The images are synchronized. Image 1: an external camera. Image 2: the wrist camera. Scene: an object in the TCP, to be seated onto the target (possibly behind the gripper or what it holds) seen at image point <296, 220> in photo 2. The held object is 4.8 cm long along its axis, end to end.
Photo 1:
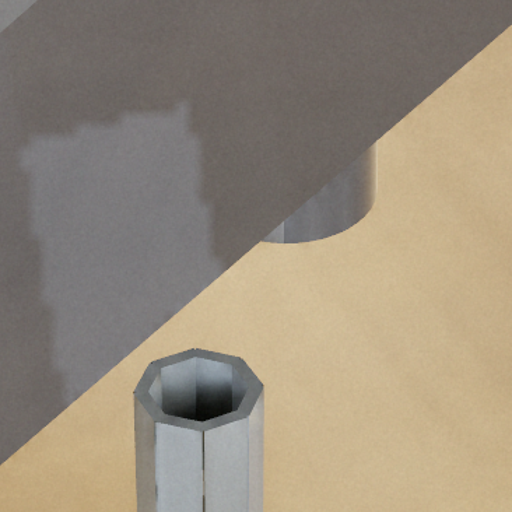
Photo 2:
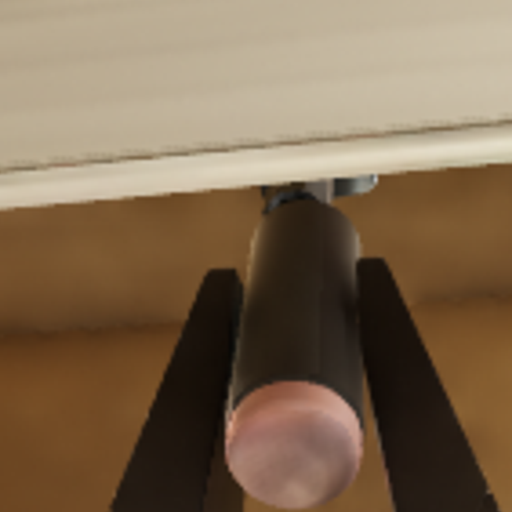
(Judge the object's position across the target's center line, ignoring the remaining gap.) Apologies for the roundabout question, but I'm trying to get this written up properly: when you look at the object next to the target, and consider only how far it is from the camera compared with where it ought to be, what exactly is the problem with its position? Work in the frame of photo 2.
It's too close to the camera

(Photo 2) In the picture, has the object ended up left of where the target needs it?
No
